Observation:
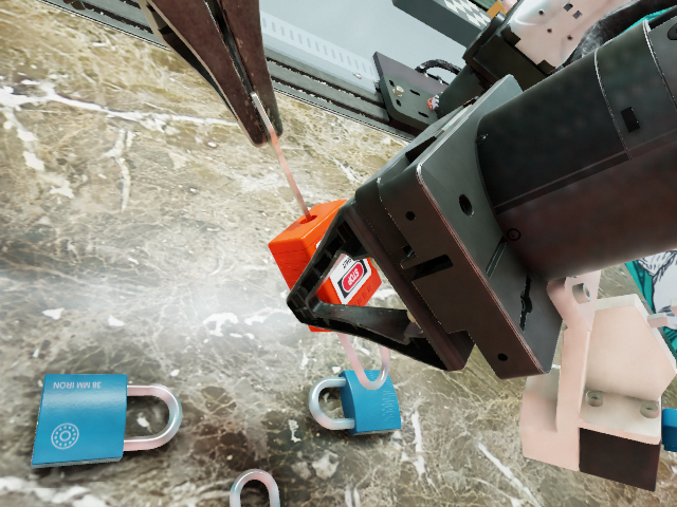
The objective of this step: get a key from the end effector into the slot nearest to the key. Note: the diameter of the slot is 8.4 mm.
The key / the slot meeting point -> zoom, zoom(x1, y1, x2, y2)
zoom(240, 140, 350, 250)
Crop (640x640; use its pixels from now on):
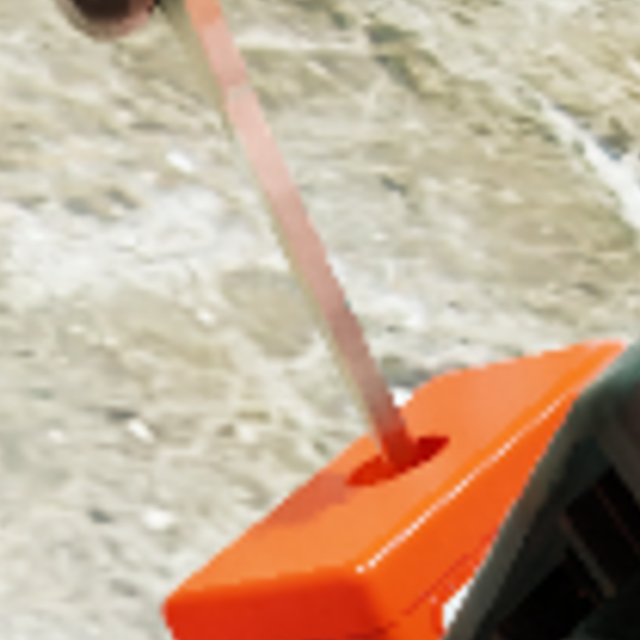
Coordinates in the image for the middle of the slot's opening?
(397, 461)
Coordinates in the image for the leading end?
(400, 459)
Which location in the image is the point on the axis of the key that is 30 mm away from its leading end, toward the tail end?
(223, 80)
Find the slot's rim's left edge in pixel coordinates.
(345, 484)
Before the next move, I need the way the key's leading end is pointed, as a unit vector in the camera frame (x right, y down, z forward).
[0.39, 0.87, 0.31]
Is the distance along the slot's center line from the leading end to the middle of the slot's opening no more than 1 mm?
yes
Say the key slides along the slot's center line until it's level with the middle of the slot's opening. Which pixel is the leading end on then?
(401, 460)
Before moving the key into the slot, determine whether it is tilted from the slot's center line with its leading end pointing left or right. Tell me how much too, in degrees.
0°
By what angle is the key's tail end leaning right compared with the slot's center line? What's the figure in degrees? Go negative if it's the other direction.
0
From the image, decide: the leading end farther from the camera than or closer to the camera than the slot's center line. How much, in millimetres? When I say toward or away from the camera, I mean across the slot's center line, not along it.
0 mm
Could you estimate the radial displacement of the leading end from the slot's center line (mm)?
0 mm
